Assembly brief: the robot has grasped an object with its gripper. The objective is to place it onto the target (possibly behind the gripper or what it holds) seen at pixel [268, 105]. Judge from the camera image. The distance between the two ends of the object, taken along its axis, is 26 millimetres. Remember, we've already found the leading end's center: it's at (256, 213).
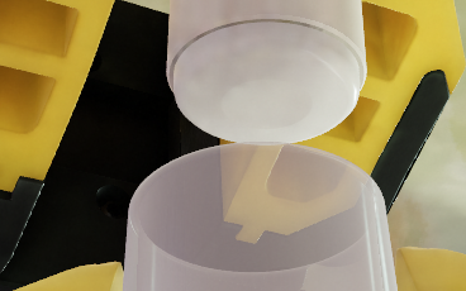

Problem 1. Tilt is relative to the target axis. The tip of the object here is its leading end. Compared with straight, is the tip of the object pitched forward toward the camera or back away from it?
The tip is pitched back away from the camera.

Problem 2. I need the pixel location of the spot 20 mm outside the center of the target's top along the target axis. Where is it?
(275, 277)

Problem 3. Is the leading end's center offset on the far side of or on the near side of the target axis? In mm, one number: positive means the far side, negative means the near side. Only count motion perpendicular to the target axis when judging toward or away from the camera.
-1.9

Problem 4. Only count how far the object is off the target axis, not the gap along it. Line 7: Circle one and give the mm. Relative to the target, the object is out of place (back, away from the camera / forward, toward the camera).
Forward, toward the camera, 1.9 mm

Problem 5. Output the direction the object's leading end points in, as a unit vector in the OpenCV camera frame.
[-0.01, -0.75, 0.66]

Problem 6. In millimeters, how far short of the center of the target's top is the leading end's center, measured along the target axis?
14.1 mm

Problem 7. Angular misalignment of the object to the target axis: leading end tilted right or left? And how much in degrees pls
0 deg

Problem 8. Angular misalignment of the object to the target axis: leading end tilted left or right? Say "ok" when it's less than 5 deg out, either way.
ok

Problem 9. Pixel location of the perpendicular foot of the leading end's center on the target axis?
(273, 222)

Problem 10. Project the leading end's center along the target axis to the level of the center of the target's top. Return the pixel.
(253, 96)

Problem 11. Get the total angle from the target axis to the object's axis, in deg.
5
